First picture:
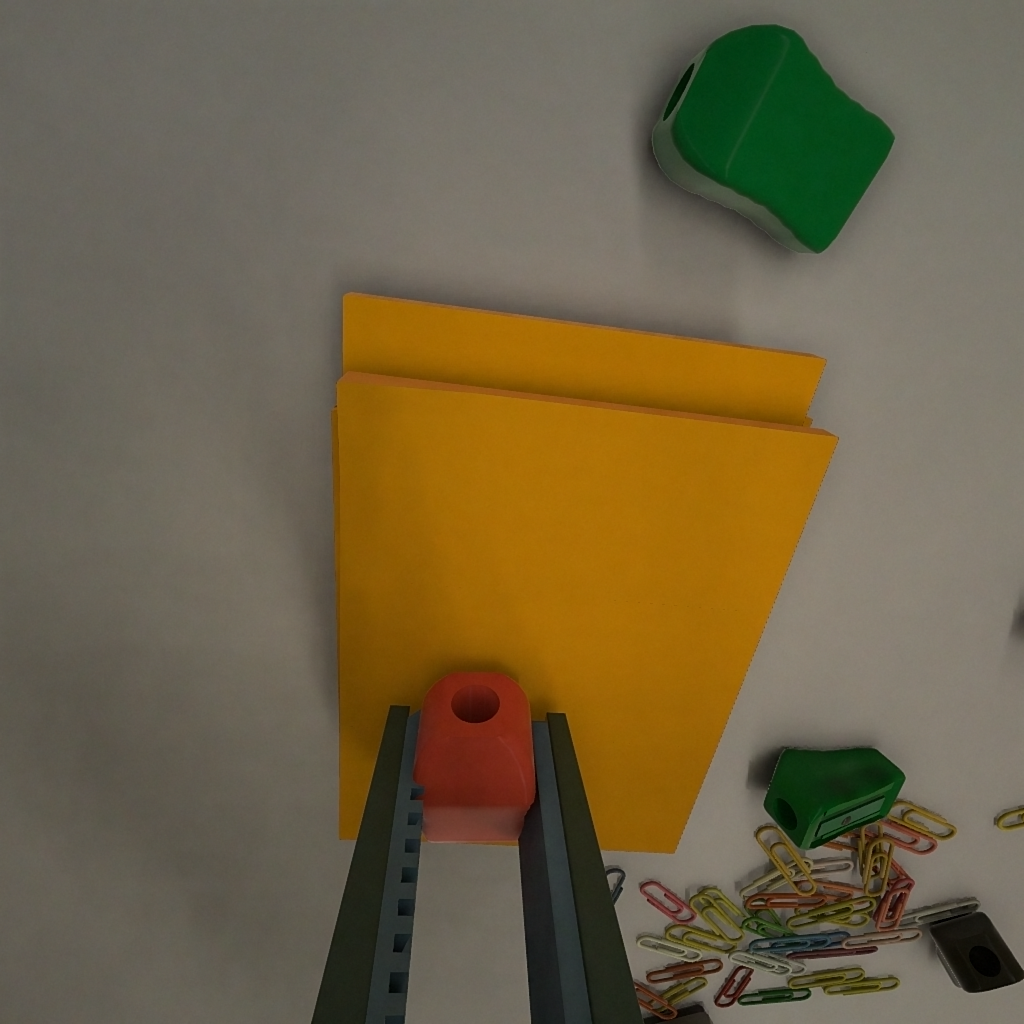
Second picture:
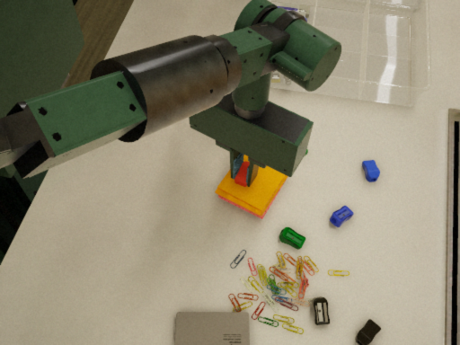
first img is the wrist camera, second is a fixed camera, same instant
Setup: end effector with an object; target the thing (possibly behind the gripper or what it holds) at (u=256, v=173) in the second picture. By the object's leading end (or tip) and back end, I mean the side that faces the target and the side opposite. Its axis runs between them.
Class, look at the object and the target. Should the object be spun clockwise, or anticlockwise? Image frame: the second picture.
clockwise

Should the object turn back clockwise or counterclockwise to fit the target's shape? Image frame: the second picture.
clockwise

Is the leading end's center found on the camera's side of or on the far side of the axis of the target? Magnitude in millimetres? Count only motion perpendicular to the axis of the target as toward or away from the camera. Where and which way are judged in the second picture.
camera's side, 7.4 mm

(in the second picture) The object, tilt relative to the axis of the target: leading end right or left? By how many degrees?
right, 2 deg

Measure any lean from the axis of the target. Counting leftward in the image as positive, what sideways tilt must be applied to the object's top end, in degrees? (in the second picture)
-2°

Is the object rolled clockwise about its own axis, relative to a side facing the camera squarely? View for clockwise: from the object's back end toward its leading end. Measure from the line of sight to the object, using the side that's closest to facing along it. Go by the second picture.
yes

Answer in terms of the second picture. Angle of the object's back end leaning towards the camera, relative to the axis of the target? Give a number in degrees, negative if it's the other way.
+4

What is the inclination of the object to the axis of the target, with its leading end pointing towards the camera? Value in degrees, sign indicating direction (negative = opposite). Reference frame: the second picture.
-4

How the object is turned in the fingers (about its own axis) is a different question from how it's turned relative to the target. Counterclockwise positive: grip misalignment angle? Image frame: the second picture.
+5°

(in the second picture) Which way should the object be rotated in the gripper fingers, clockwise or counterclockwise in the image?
Clockwise

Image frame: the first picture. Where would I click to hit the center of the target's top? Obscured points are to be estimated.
(547, 671)

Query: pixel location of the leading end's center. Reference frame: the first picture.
(476, 738)

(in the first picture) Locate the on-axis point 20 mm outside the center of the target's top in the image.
(559, 760)

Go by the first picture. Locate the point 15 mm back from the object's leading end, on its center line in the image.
(473, 814)

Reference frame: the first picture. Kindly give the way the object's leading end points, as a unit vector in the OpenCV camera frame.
[-0.03, -0.50, 0.86]

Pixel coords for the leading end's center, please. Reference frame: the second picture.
(245, 175)

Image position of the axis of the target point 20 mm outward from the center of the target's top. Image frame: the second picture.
(257, 166)

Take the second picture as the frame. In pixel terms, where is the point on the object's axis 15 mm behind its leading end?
(244, 170)

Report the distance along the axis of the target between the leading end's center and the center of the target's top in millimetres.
3.6 mm

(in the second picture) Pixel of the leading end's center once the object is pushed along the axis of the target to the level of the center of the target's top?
(244, 177)

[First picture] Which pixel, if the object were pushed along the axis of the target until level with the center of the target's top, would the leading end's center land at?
(476, 723)
